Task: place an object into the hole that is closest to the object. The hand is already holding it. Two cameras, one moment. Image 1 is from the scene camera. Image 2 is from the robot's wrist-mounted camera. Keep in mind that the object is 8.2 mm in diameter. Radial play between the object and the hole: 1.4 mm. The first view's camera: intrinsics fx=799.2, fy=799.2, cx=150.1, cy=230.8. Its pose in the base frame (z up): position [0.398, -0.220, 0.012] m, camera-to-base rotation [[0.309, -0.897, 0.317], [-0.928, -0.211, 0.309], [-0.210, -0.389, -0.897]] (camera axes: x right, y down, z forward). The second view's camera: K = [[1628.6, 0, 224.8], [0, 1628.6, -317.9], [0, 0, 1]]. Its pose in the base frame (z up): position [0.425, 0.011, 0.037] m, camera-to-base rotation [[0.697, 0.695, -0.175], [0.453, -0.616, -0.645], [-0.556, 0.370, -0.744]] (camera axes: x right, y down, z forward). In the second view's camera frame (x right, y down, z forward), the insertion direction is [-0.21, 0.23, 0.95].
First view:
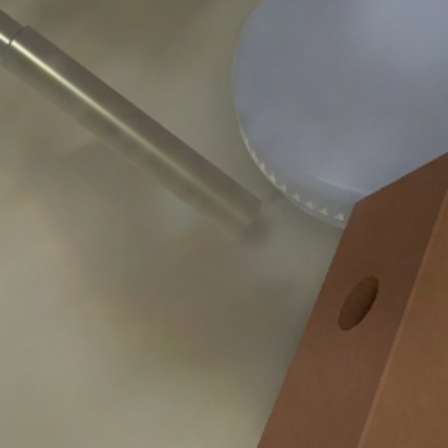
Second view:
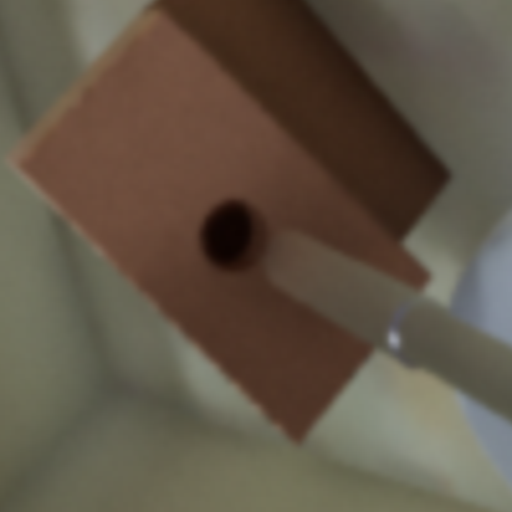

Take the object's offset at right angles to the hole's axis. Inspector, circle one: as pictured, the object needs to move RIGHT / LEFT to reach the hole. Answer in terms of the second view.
Left
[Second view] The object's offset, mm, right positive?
3.1 mm
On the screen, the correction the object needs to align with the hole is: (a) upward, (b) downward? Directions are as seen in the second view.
(a) upward
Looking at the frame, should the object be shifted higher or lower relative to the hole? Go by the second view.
Higher
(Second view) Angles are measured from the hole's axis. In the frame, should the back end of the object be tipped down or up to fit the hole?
up
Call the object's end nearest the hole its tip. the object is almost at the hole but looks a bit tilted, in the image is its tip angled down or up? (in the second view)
its tip is angled up.
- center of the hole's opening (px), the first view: [357, 303]
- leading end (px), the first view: [247, 219]
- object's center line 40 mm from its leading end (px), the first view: [60, 80]
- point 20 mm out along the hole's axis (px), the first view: [264, 245]
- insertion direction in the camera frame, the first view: [0.85, 0.51, 0.15]
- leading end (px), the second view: [290, 260]
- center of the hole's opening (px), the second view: [234, 235]
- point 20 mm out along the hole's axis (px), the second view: [263, 248]
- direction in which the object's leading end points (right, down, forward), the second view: [-0.28, 0.16, 0.95]
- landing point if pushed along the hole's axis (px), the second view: [253, 244]
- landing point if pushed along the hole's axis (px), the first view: [360, 289]
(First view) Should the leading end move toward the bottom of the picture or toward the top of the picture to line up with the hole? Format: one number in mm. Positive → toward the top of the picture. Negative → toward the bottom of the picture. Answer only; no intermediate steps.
-2.3
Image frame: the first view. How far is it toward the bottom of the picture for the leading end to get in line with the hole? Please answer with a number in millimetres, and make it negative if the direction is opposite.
+2.3
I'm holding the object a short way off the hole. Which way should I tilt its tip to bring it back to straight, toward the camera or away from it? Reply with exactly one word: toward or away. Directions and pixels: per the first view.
away
